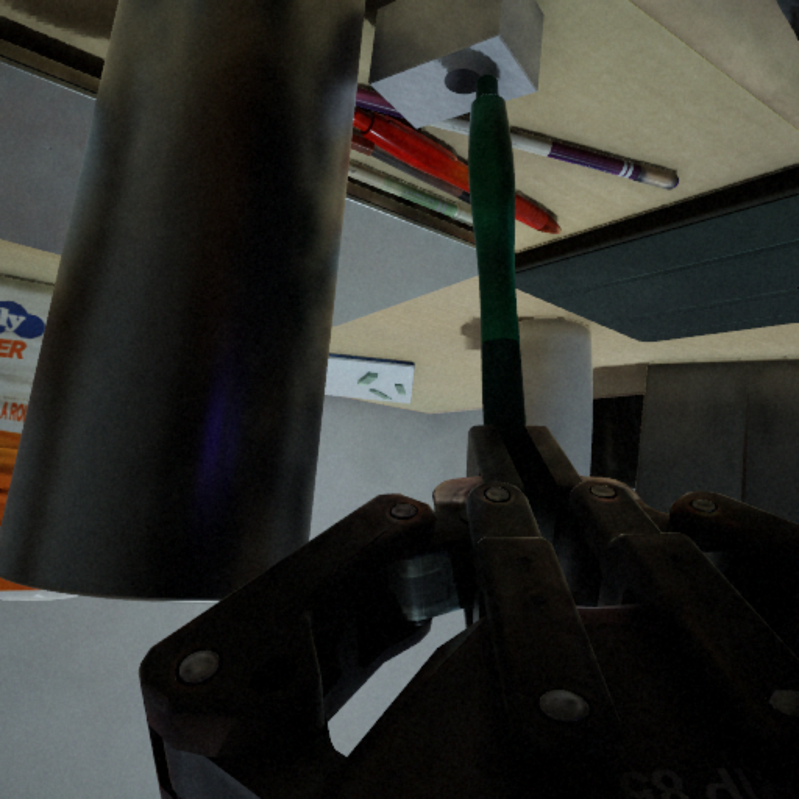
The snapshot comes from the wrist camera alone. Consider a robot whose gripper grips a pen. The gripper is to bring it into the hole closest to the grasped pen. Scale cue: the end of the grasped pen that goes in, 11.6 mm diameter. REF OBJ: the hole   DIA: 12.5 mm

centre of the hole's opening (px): (463, 81)
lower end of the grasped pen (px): (486, 80)
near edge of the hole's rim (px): (464, 68)
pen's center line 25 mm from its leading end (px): (490, 149)
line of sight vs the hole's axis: 54°
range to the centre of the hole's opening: 22.7 cm
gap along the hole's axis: 1 mm
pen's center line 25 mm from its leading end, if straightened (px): (479, 153)
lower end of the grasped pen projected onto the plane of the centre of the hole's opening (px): (487, 76)
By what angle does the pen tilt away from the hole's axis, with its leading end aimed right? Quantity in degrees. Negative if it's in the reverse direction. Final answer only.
-7
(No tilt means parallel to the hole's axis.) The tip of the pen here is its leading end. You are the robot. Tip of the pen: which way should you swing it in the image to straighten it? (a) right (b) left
a
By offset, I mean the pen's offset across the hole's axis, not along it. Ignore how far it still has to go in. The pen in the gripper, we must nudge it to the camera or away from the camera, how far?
Away from the camera, 3 mm.
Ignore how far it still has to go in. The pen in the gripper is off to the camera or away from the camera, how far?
To the camera, 3 mm.
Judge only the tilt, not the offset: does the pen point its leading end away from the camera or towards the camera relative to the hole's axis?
away
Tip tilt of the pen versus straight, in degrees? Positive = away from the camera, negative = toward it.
+5°
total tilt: 8°
